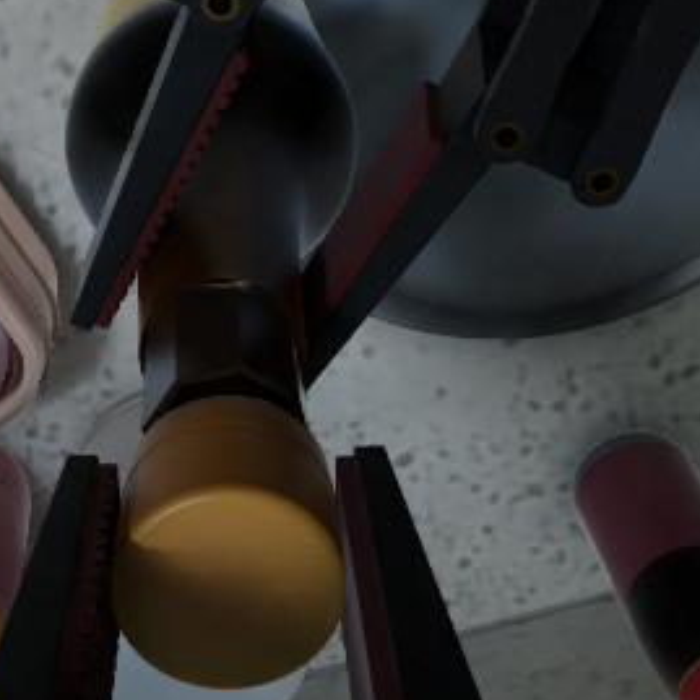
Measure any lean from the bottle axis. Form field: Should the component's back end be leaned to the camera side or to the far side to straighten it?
The back end should be leaned 6° to the far side.

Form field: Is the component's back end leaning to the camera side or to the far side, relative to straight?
The back end leans 6° to the camera side.

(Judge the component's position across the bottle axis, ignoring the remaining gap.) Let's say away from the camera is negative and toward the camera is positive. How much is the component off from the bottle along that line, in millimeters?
-4.1 mm
